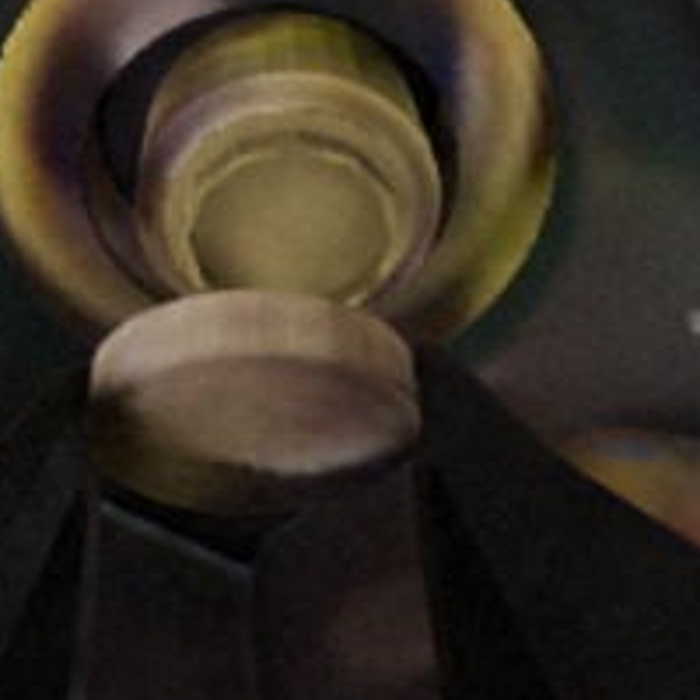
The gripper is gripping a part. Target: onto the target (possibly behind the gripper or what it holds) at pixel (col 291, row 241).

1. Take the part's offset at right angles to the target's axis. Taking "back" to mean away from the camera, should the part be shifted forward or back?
back
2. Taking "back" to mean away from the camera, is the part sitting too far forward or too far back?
too far forward
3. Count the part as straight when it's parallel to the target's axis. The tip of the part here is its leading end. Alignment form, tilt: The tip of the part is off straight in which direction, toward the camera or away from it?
The tip is off straight by 15.3° toward the camera.
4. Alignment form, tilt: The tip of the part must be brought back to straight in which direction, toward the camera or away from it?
The tip must be brought back 15.3° away from the camera.
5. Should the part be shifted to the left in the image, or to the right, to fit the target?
It should be shifted to the right.
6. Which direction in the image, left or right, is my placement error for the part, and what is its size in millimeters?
Left, 6 mm
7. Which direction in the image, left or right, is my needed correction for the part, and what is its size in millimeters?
Right, 6 mm
